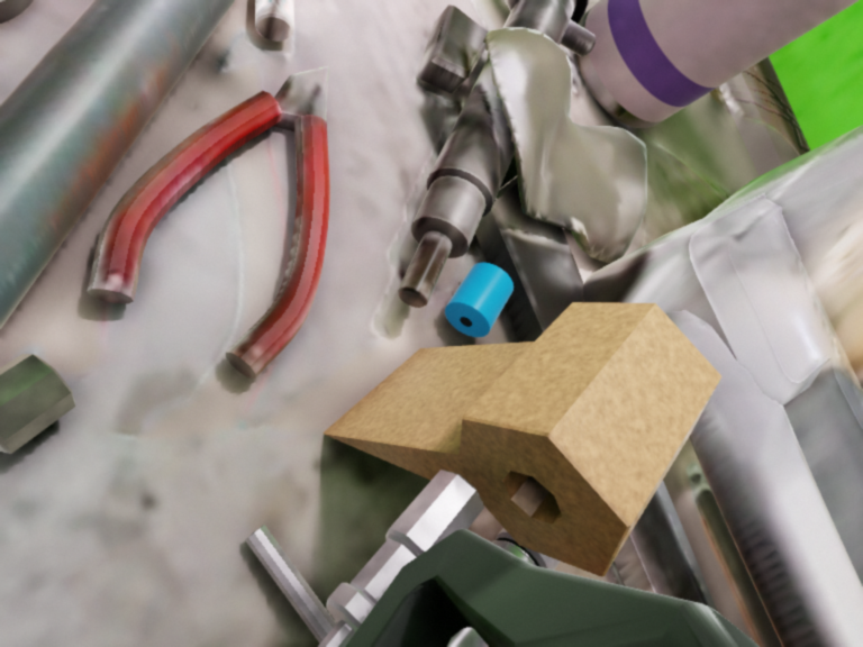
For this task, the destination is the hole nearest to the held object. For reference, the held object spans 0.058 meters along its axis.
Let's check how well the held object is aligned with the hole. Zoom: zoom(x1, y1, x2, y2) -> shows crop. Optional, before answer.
zoom(250, 277, 620, 647)
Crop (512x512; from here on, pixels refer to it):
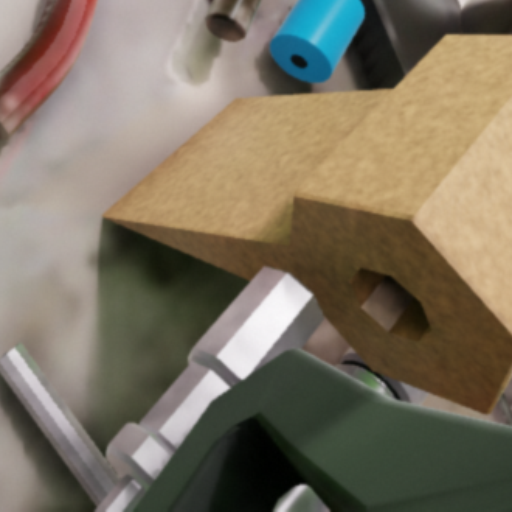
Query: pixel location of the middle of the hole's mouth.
(389, 304)
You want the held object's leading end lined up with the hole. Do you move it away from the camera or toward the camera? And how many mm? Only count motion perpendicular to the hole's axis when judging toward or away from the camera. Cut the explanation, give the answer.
toward, 7.3 mm
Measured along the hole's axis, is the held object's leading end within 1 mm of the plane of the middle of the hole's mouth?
no
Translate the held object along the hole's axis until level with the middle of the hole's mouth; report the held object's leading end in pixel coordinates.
(313, 270)
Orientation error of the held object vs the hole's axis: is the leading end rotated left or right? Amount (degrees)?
left, 1°
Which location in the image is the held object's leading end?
(292, 294)
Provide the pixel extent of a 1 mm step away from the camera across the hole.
3.5
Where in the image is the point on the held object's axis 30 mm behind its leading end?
(156, 460)
